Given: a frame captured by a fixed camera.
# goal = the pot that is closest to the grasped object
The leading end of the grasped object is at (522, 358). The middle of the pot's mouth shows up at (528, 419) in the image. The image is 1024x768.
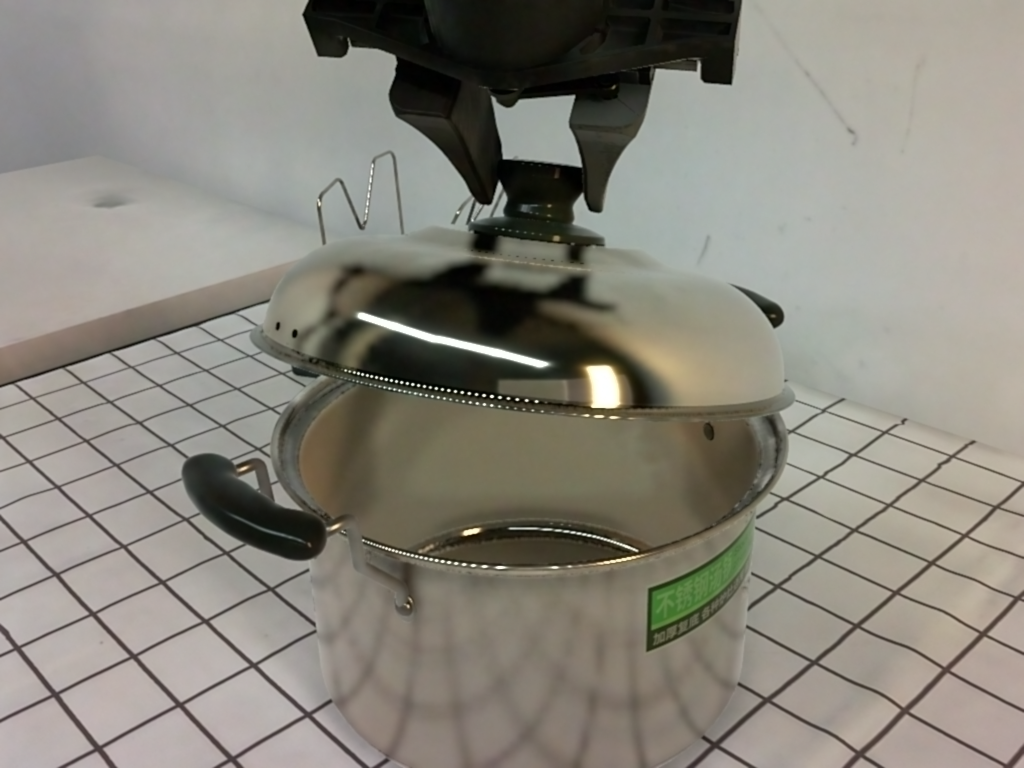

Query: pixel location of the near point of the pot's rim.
(530, 562)
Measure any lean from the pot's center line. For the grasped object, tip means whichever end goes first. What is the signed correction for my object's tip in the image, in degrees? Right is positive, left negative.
7°
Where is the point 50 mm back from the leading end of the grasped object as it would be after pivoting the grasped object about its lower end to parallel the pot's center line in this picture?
(521, 240)
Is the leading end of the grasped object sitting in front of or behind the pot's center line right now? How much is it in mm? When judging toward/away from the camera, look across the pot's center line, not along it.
in front, 27.7 mm
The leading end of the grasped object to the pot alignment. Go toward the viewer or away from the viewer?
away
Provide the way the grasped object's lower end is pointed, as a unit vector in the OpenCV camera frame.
[-0.11, 0.98, 0.18]
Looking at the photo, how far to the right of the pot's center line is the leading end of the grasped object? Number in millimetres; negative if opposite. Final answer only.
-2.0
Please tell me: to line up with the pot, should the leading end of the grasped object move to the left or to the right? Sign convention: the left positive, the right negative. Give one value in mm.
-2.0
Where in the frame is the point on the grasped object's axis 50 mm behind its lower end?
(537, 235)
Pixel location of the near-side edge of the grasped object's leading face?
(534, 415)
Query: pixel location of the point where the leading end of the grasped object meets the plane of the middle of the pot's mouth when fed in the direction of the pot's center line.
(524, 449)
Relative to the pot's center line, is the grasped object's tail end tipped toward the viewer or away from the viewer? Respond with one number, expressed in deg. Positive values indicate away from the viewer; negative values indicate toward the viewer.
15
